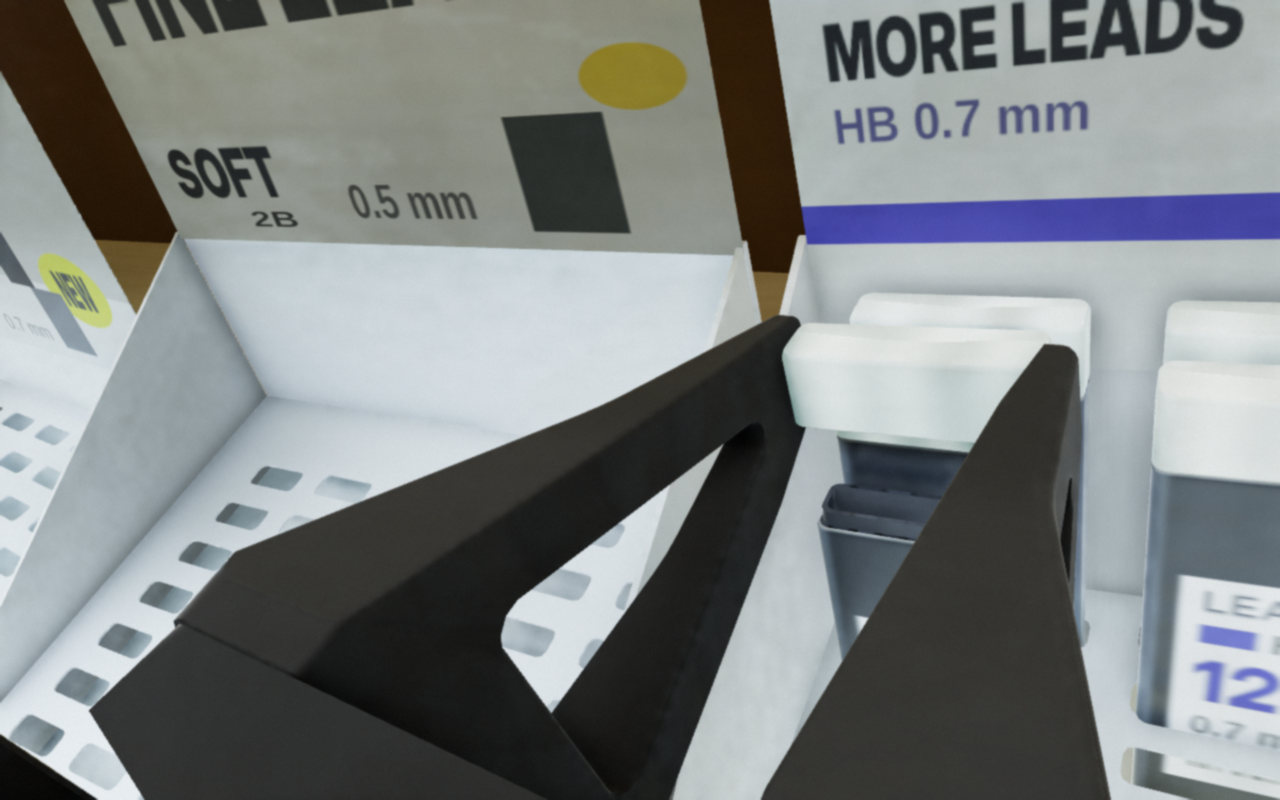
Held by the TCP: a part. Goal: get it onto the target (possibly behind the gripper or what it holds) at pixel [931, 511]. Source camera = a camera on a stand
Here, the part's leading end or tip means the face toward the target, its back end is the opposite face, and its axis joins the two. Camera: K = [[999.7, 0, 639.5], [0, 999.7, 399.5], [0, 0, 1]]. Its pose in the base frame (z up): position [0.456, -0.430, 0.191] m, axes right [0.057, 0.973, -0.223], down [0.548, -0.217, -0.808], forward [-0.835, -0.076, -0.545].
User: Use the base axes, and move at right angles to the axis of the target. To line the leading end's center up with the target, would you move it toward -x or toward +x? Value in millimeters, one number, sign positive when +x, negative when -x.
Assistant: 0
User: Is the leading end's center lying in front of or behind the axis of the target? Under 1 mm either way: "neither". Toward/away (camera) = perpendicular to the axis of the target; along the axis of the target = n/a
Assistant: neither
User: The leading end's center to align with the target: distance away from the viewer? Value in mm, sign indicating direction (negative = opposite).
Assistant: 0
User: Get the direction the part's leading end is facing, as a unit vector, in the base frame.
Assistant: [-0.01, 0.03, -1.00]
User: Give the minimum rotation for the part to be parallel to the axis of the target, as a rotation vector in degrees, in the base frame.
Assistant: [-2, -1, 0]
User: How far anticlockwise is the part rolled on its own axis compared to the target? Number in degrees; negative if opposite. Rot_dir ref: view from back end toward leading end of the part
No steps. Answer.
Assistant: 1
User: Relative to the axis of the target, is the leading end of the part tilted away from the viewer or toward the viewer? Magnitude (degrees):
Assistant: away, 1 degree
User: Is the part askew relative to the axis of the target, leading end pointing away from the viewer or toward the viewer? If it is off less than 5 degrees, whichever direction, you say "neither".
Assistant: neither
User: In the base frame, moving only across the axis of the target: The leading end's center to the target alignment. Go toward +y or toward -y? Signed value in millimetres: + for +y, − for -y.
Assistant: 1
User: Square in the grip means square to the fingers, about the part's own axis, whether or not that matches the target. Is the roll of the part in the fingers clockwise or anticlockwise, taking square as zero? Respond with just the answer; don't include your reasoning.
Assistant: anticlockwise
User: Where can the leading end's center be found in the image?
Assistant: (919, 418)
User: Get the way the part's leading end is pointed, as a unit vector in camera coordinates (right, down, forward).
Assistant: [0.25, 0.79, 0.55]
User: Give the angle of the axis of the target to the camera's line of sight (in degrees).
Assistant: 48 degrees
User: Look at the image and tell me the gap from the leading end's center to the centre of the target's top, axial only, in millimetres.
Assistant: 16 mm
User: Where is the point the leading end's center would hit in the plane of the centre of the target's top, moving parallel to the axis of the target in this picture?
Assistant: (927, 510)
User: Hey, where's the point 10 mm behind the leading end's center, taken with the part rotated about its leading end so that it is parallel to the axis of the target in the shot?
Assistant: (913, 354)
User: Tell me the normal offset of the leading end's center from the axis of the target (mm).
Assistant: 1 mm
